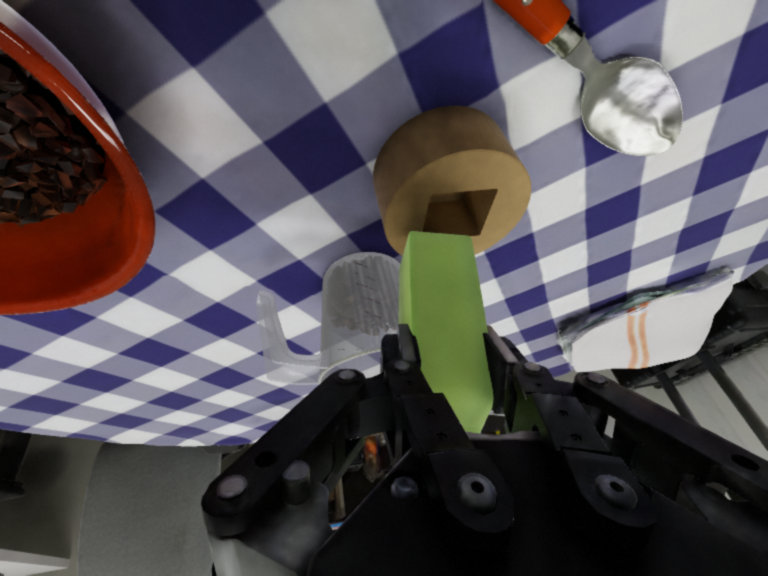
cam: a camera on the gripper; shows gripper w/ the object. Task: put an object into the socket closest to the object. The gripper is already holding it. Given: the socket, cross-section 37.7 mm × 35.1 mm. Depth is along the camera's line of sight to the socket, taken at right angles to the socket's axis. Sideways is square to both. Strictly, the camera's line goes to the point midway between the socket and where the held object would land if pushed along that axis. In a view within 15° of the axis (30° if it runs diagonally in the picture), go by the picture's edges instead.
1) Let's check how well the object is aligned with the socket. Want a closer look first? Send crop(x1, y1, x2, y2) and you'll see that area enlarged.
crop(300, 110, 620, 430)
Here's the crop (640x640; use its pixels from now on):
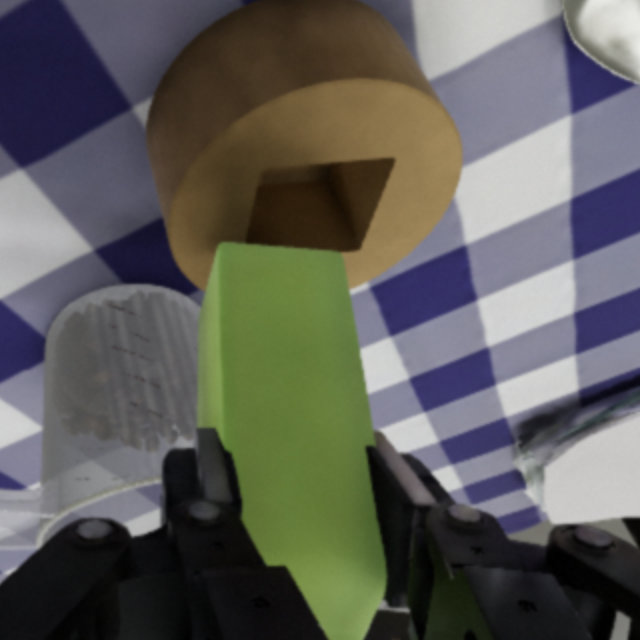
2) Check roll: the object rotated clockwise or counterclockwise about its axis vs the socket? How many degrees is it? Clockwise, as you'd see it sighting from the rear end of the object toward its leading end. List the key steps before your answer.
Across its leading end, its midline runs from (209,275) to (323,285)
Matched to the socket, that would run from (209,277) to (324,282)
So it's rolled about 5° clockwise
Answer: clockwise, 5°
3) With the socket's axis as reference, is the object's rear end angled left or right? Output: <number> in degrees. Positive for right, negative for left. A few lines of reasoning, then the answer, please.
Leading end at (266,280)
50 mm back along its center line: (282,449)
If it were straight, that would be at (321,443)
The difference has a component of 38.8 px left
At about 4.42 px/mm, that's 38.8 / 4.42 = 8.8 mm
Its rear end leans asin(8.8 / 50) = 10° that way, so its leading end points right
Answer: -10
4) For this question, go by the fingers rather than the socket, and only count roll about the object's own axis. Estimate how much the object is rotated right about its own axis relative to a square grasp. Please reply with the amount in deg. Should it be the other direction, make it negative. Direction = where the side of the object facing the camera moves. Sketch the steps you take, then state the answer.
Across its leading end, its midline runs from (209,275) to (323,285)
Square in the fingers, that would run from (209,278) to (324,281)
So it's rolled about 5° right
Answer: 5
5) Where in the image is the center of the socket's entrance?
(315,212)
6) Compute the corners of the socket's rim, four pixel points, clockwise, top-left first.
(259,168), (396,157), (362,250), (241,262)
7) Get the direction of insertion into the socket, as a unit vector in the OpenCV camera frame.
[-0.17, -0.80, 0.57]
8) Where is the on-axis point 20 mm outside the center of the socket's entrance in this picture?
(336,264)
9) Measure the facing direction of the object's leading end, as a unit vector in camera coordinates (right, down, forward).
[0.00, -0.83, 0.56]
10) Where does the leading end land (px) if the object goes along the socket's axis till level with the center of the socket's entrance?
(249,229)
